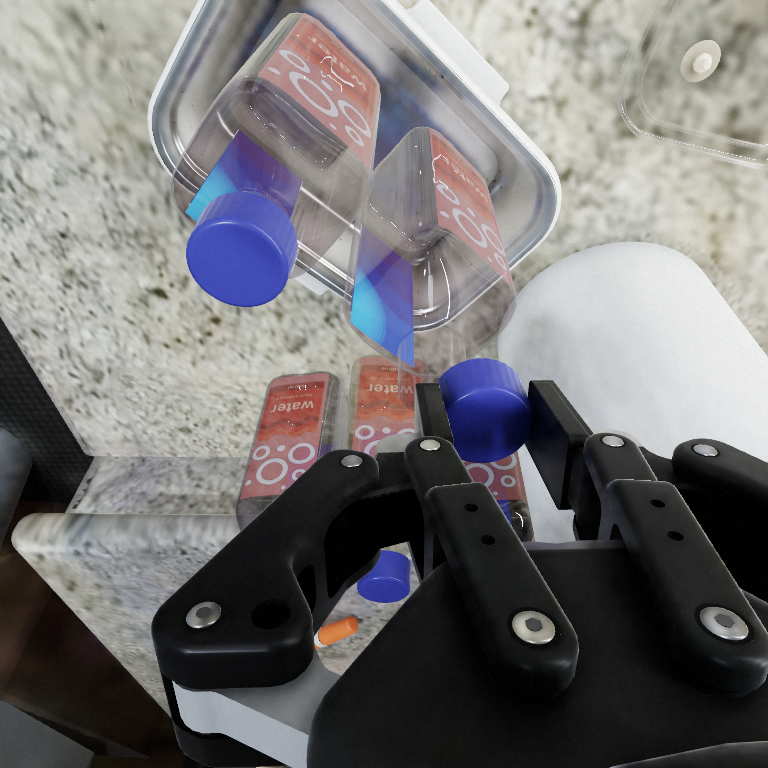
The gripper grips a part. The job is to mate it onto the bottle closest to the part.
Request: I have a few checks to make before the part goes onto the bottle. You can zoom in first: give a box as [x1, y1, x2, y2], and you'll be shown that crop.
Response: [360, 270, 600, 510]
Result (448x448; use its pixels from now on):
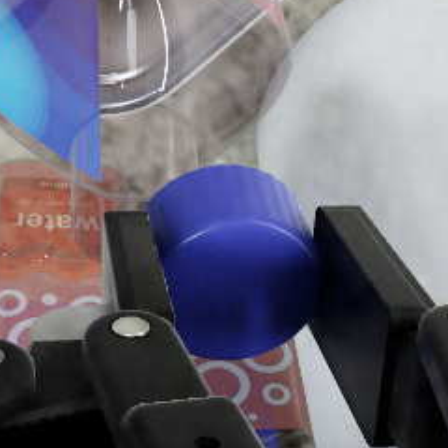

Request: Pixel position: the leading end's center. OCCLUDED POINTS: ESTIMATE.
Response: [218, 239]

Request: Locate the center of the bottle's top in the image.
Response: [137, 224]

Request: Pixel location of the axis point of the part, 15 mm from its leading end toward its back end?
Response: [233, 289]

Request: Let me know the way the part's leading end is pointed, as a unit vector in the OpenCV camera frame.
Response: [-0.01, -0.54, 0.84]

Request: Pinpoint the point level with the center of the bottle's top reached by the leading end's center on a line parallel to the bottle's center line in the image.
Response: [213, 200]

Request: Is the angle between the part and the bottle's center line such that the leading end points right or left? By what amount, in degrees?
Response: Left, 3.9 deg

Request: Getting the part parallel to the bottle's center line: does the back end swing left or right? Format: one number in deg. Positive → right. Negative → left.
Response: -3.9

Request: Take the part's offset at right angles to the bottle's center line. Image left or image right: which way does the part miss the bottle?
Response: Image right

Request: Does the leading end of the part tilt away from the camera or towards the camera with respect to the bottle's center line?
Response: Away

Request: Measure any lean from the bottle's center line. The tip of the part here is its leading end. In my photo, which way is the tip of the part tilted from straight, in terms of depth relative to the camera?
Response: Away from the camera

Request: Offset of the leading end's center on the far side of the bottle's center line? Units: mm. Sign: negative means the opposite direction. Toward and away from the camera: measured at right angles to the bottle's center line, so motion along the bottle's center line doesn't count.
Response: -4.2

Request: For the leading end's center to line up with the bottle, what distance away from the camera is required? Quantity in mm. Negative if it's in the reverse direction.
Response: +4.2

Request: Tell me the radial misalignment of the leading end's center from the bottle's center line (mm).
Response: 15.2 mm
